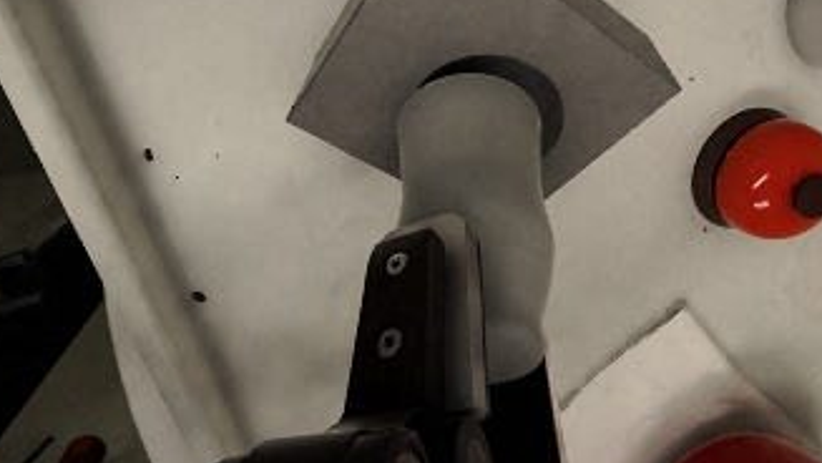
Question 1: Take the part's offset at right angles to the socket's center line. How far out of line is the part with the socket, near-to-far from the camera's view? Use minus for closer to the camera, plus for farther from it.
+2 mm

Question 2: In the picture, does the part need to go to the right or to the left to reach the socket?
It needs to go to the right.

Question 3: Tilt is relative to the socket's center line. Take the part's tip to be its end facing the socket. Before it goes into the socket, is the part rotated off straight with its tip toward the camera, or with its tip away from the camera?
It's rotated with its tip toward the camera.

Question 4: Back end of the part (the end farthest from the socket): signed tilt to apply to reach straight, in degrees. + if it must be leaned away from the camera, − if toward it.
-4°

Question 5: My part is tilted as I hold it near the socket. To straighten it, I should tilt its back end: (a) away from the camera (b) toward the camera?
b
